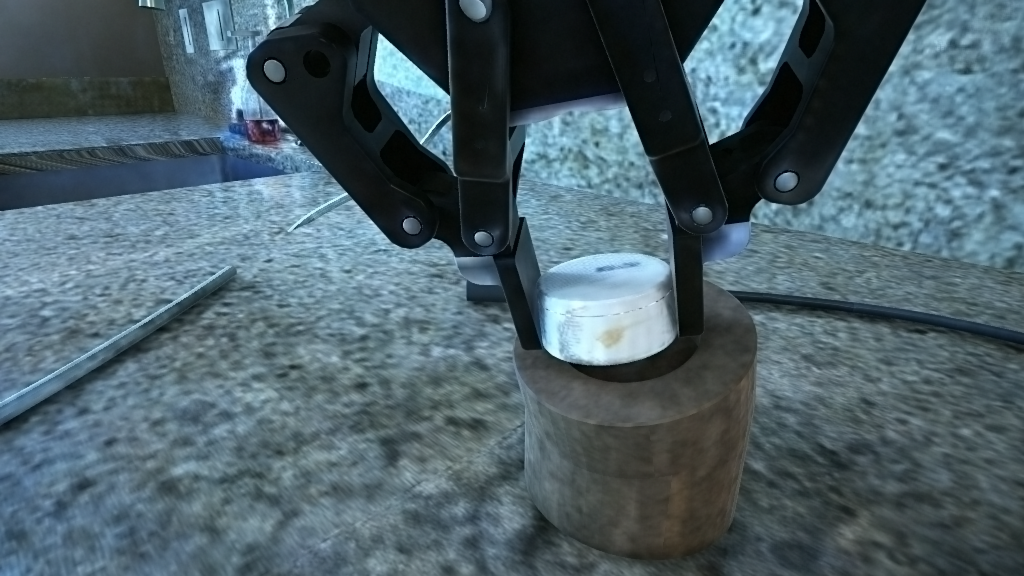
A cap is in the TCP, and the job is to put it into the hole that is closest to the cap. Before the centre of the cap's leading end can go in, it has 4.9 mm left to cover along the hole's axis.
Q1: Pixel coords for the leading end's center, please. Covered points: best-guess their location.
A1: [608, 332]
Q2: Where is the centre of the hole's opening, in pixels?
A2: [628, 333]
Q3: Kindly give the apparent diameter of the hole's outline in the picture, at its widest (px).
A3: 141 px
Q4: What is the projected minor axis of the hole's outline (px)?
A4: 89 px
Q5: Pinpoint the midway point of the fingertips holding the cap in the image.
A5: [609, 326]
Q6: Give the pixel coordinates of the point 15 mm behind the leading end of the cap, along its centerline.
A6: [603, 287]
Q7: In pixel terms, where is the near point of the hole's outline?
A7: [635, 382]
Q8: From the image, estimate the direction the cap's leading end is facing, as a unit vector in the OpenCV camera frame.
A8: [0.17, 0.92, 0.35]
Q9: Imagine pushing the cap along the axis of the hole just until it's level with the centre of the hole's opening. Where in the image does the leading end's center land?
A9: [610, 344]
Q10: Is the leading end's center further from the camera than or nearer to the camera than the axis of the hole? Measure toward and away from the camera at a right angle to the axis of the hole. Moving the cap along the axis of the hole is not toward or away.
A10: nearer
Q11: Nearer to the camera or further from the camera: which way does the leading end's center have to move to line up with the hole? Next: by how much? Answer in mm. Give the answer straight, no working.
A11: further, 4.3 mm
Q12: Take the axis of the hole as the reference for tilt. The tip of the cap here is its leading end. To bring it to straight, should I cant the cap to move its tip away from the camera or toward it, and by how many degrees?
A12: Tip away from the camera, 12.9°
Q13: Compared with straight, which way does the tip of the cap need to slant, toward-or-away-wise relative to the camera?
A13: Away from the camera
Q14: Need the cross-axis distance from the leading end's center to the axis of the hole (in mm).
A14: 7.2 mm
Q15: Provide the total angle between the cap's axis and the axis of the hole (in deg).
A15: 12.9 degrees
